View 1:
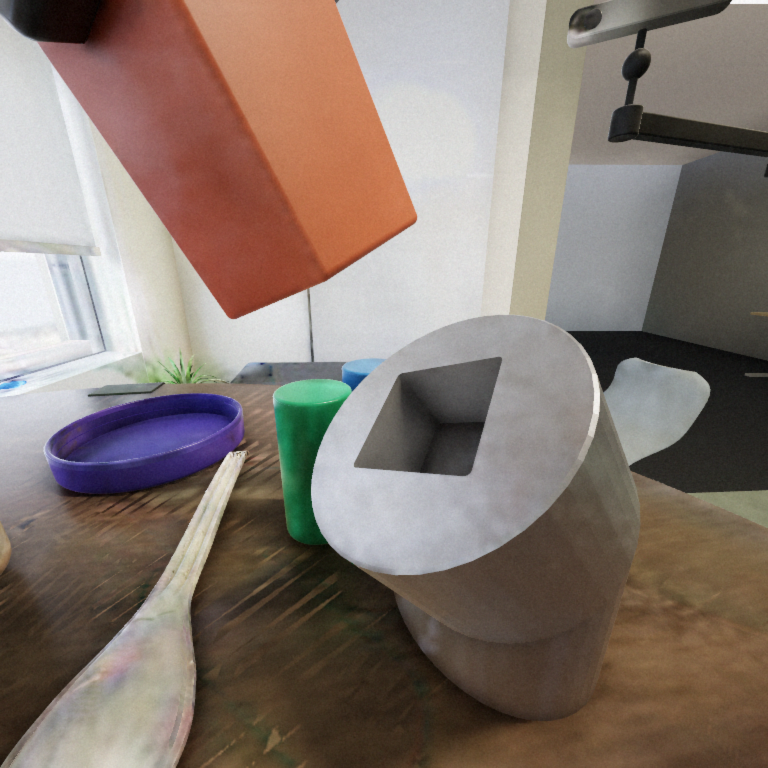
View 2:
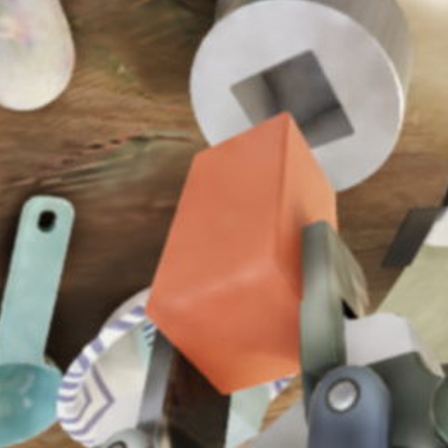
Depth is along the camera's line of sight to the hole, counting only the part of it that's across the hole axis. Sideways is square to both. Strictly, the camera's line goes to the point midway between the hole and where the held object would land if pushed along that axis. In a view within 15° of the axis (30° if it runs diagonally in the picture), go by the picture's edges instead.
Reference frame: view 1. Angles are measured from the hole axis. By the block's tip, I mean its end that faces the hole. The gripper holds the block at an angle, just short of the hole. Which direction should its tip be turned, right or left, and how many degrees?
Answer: Right, 10 degrees
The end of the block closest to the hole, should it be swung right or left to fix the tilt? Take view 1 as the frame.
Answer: It should be swung right.
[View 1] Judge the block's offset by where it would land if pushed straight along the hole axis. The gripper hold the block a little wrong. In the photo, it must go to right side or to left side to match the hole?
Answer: Left side
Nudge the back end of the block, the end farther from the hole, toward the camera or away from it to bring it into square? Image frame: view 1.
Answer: Toward the camera
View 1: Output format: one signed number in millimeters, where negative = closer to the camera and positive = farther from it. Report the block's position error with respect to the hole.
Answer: 2.6
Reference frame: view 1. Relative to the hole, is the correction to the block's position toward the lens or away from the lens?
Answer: Toward the lens
